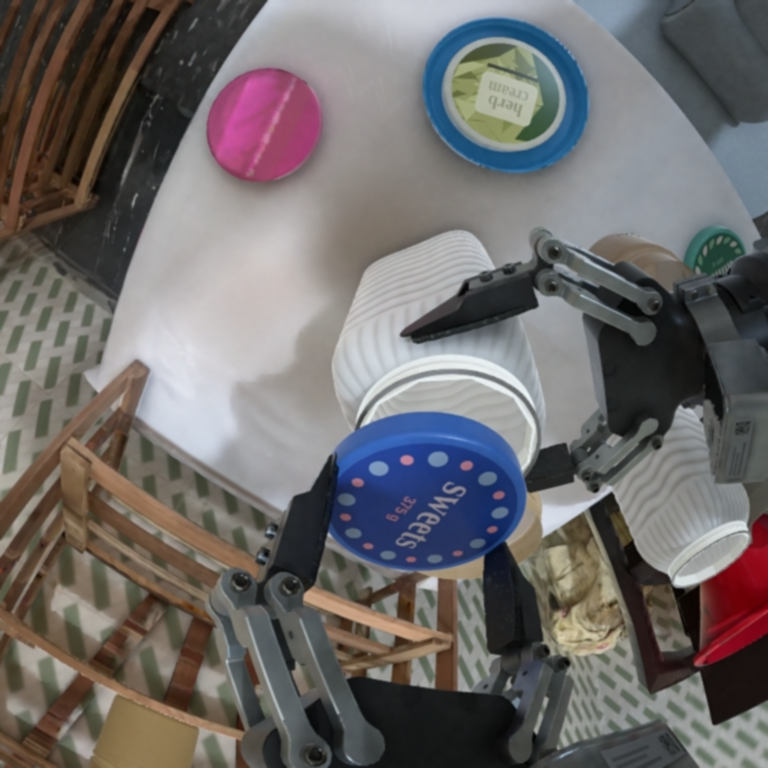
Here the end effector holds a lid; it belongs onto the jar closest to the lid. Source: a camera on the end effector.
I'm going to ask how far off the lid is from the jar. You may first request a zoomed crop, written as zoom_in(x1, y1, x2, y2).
zoom_in(210, 250, 650, 690)
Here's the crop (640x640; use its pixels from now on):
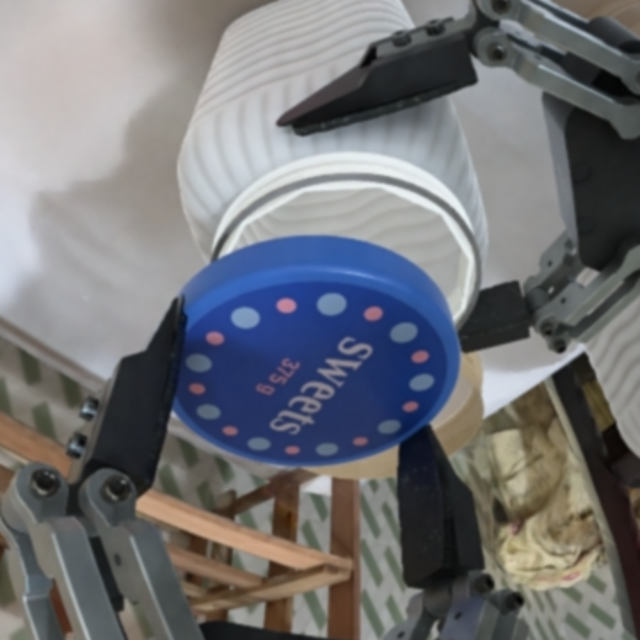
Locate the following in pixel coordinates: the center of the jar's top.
[345, 294]
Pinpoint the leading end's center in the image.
[308, 356]
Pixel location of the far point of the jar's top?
[344, 380]
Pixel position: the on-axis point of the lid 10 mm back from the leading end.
[309, 380]
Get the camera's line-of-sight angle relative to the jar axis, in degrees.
43
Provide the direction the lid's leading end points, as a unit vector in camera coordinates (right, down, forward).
[0.05, -0.50, 0.86]
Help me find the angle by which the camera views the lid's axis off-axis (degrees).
46
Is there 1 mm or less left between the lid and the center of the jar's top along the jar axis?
No
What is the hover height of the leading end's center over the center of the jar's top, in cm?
1.56
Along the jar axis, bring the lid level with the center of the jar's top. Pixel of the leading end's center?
[309, 319]
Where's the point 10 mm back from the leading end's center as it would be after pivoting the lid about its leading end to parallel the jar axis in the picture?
[308, 382]
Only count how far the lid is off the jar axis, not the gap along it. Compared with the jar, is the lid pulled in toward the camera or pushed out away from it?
Pushed out
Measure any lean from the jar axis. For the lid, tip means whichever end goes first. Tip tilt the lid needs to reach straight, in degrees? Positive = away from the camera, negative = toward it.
-3°
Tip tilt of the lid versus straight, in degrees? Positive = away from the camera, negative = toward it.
+3°
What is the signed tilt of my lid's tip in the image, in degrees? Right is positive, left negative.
-2°
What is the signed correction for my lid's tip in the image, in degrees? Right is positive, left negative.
2°
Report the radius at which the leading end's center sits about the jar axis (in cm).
1.56
